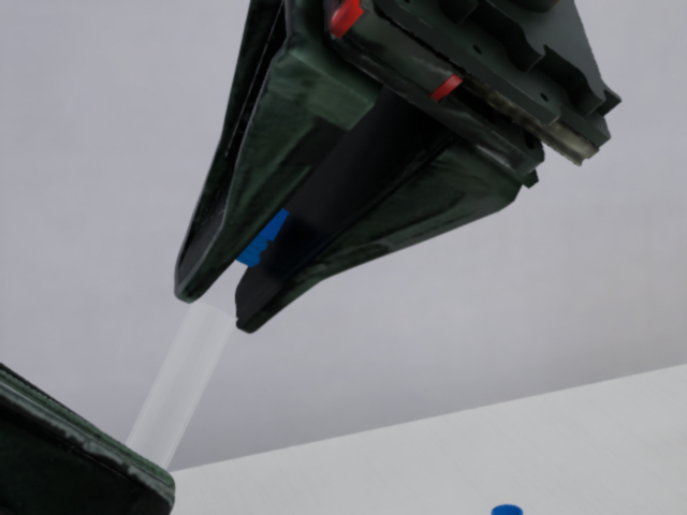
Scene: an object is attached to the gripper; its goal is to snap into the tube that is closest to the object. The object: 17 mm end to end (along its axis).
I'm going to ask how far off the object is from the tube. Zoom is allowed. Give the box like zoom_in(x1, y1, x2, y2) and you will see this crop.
zoom_in(140, 200, 270, 330)
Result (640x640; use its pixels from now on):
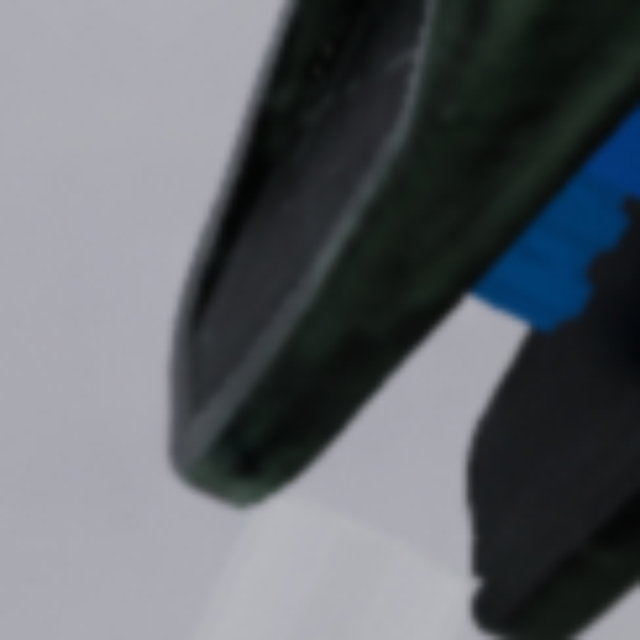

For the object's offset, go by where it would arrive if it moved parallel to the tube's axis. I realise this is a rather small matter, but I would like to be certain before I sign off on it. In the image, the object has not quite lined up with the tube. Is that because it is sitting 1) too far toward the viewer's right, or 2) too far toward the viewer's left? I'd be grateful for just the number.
2

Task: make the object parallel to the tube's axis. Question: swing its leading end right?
Yes

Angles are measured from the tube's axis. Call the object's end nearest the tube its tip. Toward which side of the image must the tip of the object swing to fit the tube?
Right

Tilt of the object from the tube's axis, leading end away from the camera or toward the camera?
Away

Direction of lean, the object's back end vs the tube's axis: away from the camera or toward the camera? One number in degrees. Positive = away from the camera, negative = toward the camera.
-7
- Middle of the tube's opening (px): (373, 531)
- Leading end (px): (470, 290)
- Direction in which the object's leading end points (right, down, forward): [-0.47, 0.88, 0.01]
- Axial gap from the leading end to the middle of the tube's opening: 13 mm
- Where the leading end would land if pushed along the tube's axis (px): (359, 525)
